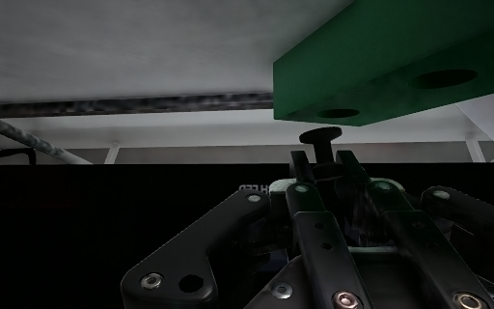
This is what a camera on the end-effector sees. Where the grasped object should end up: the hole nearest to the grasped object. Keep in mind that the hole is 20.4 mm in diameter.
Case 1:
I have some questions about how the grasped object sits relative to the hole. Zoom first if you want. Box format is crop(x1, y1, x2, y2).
crop(260, 70, 400, 210)
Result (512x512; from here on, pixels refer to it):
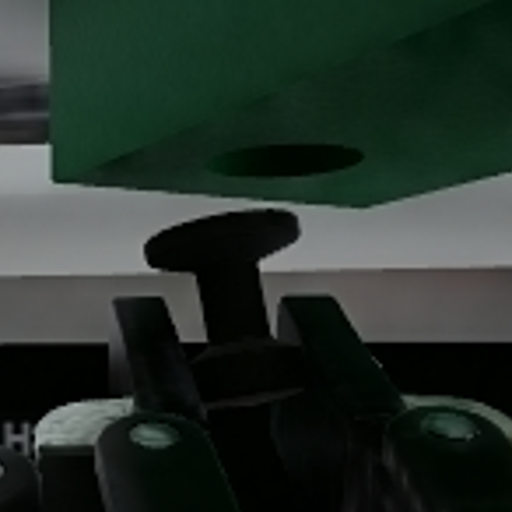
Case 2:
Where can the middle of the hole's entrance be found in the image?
(282, 162)
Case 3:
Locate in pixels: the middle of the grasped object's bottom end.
(219, 228)
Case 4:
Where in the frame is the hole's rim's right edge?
(364, 157)
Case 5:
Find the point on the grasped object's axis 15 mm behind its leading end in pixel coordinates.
(240, 343)
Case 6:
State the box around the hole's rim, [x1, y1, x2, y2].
[204, 143, 363, 177]
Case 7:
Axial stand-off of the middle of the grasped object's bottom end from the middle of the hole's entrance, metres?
0.0093 m
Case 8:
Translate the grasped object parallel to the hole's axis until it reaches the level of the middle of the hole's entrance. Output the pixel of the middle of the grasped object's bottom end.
(217, 157)
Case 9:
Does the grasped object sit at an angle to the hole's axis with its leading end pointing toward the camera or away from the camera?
away
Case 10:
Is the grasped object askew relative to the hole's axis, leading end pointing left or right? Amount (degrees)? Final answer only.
9 degrees left
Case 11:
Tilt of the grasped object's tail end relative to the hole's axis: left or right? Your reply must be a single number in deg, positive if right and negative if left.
9
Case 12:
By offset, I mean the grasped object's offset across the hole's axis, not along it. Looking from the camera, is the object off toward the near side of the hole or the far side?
Near side
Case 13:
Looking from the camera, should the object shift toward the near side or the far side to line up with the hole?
Far side
